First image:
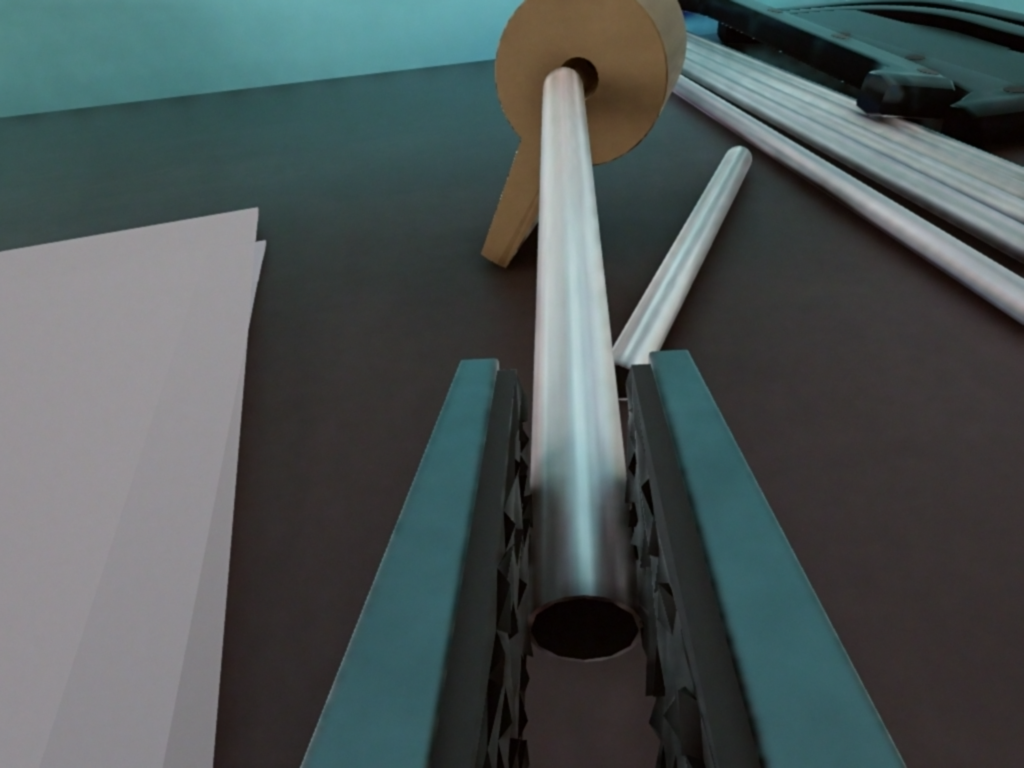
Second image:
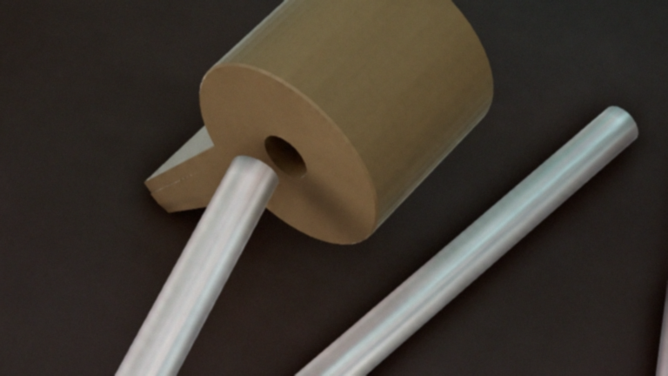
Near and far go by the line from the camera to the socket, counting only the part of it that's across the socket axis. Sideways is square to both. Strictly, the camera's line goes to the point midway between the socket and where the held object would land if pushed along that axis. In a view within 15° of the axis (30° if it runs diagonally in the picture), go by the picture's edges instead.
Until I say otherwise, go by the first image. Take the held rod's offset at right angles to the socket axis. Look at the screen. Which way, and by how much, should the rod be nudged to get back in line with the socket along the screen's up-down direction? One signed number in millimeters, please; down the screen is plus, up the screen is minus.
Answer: -1 mm
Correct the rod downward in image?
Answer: No
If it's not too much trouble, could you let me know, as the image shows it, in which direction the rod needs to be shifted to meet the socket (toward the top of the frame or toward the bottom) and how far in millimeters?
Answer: Toward the top of the frame, 1 mm
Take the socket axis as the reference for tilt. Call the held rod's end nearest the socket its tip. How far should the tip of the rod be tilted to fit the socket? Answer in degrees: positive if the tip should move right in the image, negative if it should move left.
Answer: +15°
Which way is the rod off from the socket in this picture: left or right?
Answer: left
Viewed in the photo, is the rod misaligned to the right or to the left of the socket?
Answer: Left
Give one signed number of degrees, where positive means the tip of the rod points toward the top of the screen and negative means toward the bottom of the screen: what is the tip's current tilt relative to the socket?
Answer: 2
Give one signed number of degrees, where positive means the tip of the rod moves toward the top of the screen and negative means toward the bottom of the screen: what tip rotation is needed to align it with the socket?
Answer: -2
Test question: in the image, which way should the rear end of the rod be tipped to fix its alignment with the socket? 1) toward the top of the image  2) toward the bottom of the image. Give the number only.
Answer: 1
